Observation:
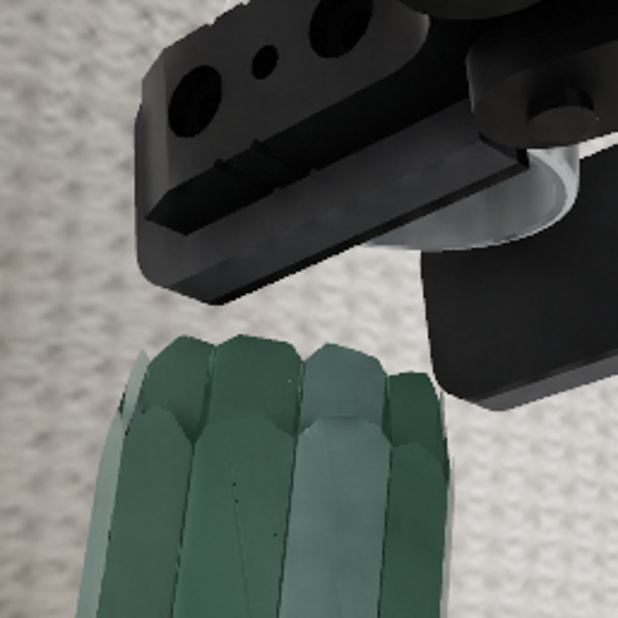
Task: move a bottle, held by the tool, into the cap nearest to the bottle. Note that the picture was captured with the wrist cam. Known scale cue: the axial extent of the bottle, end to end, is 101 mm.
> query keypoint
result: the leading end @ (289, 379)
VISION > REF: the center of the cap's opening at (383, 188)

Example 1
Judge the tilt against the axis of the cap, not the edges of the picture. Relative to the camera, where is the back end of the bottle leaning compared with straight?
Toward the camera

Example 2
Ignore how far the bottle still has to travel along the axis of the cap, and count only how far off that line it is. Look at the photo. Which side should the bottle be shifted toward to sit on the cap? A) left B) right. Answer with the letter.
B

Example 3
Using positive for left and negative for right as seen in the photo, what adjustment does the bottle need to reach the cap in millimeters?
-7.5 mm

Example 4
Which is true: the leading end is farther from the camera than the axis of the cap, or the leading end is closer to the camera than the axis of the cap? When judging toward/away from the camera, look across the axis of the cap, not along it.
closer

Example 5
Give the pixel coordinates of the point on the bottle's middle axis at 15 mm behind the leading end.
(271, 537)

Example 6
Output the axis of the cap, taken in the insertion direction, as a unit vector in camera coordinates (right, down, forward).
[0.11, -0.93, 0.36]

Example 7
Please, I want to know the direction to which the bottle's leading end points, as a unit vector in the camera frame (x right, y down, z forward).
[0.11, -0.92, 0.38]

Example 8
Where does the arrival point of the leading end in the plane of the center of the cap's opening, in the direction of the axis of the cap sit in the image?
(310, 173)
